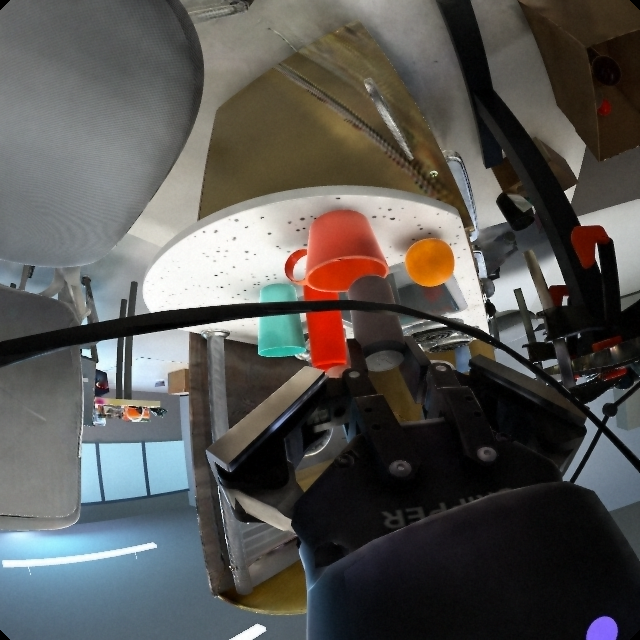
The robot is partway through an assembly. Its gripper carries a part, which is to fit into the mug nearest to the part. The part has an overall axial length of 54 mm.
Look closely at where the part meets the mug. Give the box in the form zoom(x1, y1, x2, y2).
zoom(230, 210, 460, 440)
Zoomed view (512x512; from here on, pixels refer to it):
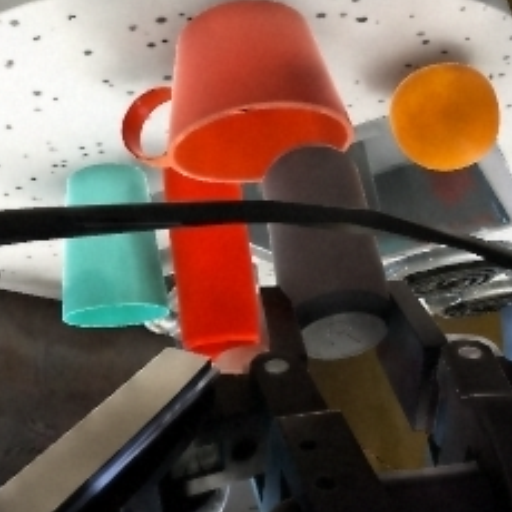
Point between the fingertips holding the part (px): [331, 310]
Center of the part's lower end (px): [308, 171]
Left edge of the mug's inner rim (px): [175, 162]
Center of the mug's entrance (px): [260, 148]
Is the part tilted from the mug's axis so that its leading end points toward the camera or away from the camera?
Away
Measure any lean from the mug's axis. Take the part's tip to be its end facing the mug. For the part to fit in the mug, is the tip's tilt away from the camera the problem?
Yes
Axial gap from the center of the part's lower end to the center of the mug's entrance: 14.4 mm
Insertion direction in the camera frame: [-0.10, -0.95, 0.29]
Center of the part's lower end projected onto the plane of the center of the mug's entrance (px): [300, 126]
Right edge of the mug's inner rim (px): [347, 134]
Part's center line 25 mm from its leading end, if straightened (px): [322, 255]
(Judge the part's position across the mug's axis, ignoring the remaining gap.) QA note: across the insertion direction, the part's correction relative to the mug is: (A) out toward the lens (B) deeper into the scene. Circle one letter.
B
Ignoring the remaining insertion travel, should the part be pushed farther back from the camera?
Yes.
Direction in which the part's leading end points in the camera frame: [-0.05, -0.79, 0.61]
